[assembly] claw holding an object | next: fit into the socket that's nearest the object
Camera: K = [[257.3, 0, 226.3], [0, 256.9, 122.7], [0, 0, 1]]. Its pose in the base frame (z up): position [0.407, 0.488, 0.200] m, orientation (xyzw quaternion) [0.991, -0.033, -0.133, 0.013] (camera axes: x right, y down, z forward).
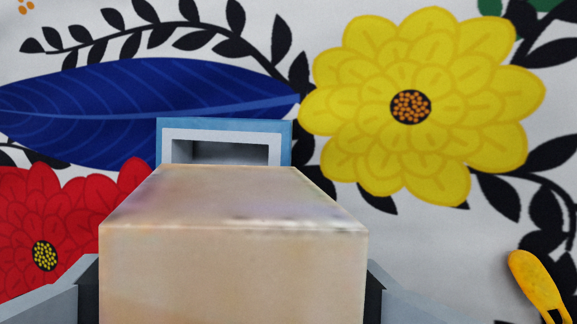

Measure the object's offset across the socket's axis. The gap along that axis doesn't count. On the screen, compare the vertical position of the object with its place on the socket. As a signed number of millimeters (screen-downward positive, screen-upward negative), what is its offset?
+5.5 mm
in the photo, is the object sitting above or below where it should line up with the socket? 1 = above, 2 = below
2
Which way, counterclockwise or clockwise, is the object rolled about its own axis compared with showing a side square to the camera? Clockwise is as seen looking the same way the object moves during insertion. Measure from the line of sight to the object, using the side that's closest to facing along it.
clockwise
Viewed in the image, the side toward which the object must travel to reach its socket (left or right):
Left
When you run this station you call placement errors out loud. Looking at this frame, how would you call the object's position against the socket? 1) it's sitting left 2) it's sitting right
2
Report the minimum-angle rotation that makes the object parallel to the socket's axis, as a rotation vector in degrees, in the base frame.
[-3, -16, 0]
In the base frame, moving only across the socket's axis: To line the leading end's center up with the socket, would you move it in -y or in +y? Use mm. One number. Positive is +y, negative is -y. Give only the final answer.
6.6
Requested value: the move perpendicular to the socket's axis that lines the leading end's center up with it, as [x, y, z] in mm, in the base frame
[-15.2, 6.6, 0.0]
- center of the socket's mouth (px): (216, 191)
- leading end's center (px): (226, 229)
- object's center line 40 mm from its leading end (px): (229, 296)
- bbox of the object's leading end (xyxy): [159, 162, 295, 293]
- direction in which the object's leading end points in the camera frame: [-0.02, -0.07, 1.00]
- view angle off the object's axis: 27 degrees
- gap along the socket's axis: 35.1 mm
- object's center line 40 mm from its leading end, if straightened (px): (190, 288)
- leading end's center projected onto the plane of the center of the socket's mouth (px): (242, 203)
